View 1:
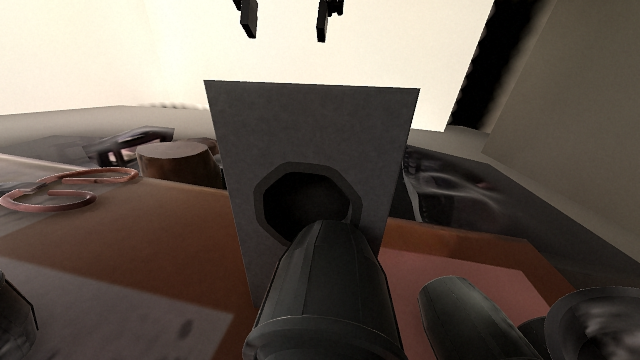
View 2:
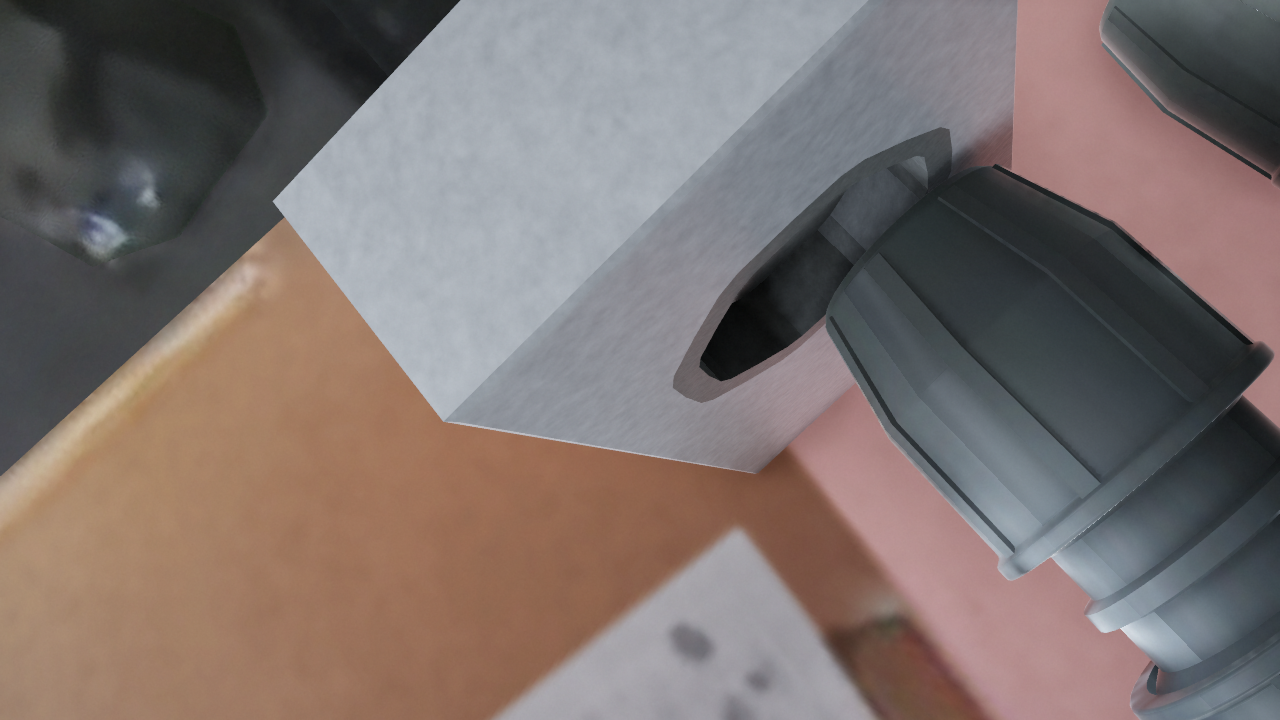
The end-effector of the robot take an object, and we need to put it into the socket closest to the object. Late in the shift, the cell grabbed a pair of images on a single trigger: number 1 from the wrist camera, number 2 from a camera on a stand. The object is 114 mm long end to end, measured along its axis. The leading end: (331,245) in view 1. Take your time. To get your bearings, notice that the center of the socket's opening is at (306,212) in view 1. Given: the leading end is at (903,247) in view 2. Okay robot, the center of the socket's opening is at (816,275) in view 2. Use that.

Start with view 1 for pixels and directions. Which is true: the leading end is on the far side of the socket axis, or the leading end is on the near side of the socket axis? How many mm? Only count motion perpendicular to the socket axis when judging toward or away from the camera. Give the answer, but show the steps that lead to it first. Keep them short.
View 1: leading end at (331,245), socket at (306,212)
View 2: leading end at (903,247), socket at (816,275)
Let g be the gap along the axis, d the offset away from view 1's camera, and s the offset to the right in view 1
s ≈ 14.4 mm
In view 1 it looks 12.0 mm out along the axis: 0.62 g + 0.78 d - 0.1 s = 12.0
In view 2 it looks 6.1 mm out along the axis: 0.96 g + 0.26 d + 0.03 s = 6.1
Solving: g = 1.6 mm, d = 16.0 mm
So: far side, 16.0 mm
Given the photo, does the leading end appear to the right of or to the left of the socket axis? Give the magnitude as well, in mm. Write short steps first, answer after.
Leading end at (331,245), socket at (306,212)
Gap along the axis ≈ 1.4 mm
Pushed straight in, it lands at (331,243)
Its miss has a component of 30.0 px right
Scale that way ≈ 2.07 px/mm
Offset = 30.0 / 2.07 = 14.5 mm
So: right, 14.5 mm
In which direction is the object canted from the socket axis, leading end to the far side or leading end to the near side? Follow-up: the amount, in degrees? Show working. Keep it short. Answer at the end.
Leading end at (331,245)
30 mm back along its center line: (327,311)
If it were straight, that would be at (327,310)
The difference has a component of 0.6 px to the far side
At about 1.62 px/mm, that's 0.6 / 1.62 = 0.4 mm
Its tail end leans asin(0.4 / 30) = 1° that way, so its leading end points to the near side
So: near side, 1°
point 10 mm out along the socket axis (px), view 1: (302,227)
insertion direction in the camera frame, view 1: [0.11, -0.45, 0.89]
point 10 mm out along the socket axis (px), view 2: (866,326)
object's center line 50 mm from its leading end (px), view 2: (1159,493)
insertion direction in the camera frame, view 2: [-0.63, -0.71, 0.32]
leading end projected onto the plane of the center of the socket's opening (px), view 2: (897,240)
